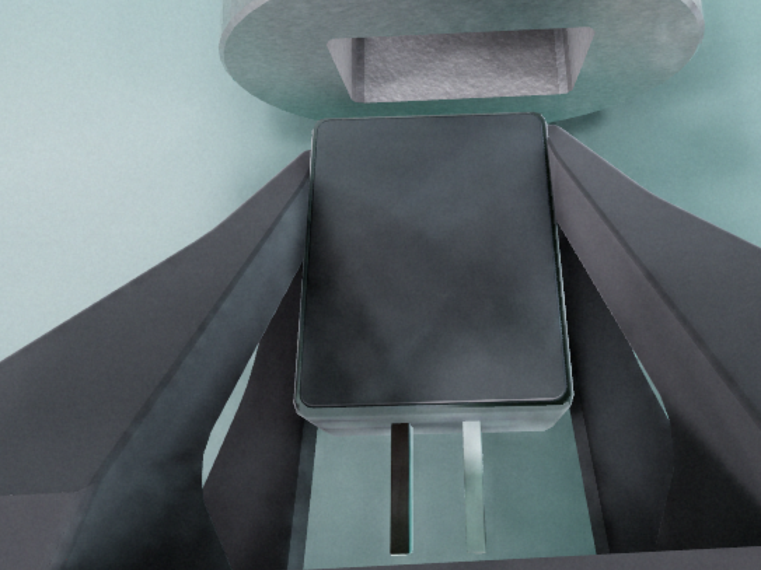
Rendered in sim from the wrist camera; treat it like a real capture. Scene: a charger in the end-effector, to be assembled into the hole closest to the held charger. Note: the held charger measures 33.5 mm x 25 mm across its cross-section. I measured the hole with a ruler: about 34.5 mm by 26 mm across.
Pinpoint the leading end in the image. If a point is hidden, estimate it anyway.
[432, 148]
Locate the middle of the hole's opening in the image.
[461, 69]
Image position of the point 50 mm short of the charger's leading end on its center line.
[438, 510]
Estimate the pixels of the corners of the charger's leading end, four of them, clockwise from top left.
[311, 113], [546, 106], [532, 176], [337, 182]
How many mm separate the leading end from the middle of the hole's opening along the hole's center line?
7.8 mm
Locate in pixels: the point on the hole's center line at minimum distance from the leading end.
[463, 121]
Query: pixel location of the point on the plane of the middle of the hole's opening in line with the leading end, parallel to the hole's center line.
[430, 101]
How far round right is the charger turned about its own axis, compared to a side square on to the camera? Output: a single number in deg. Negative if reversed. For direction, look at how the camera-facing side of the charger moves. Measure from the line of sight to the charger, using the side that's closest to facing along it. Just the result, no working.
-1.9
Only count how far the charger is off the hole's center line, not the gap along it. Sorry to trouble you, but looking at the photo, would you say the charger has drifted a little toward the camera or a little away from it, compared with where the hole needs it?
away
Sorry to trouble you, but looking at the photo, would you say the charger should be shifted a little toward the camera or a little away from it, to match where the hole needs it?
toward
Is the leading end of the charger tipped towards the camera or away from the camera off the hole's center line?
Away
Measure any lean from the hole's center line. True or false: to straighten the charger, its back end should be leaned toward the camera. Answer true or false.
false
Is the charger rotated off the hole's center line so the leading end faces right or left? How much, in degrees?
Right, 0.7 degrees
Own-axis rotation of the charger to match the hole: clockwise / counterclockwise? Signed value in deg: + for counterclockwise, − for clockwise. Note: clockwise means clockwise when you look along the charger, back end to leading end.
0.5
